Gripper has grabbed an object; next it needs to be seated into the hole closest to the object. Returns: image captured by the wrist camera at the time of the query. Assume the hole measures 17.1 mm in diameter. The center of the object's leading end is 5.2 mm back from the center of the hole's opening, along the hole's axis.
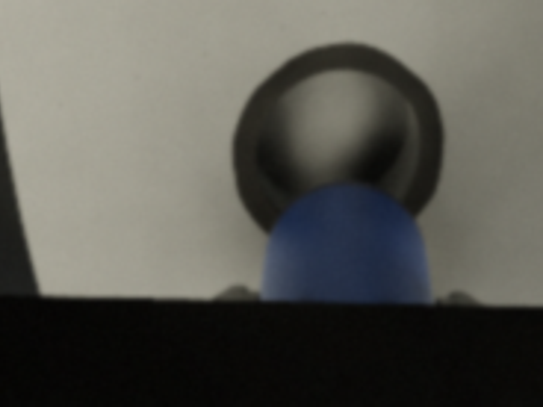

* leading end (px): [345, 261]
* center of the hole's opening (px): [339, 152]
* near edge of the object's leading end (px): [320, 182]
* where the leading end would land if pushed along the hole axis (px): [338, 238]
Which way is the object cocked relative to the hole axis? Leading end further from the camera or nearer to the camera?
further
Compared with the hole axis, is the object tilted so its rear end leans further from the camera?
no
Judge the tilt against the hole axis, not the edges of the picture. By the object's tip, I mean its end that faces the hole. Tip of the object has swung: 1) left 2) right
2
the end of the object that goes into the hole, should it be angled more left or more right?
left
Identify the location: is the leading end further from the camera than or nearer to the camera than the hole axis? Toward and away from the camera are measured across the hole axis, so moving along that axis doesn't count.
further
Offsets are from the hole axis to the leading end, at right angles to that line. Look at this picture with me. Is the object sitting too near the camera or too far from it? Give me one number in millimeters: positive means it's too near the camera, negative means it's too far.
-8 mm
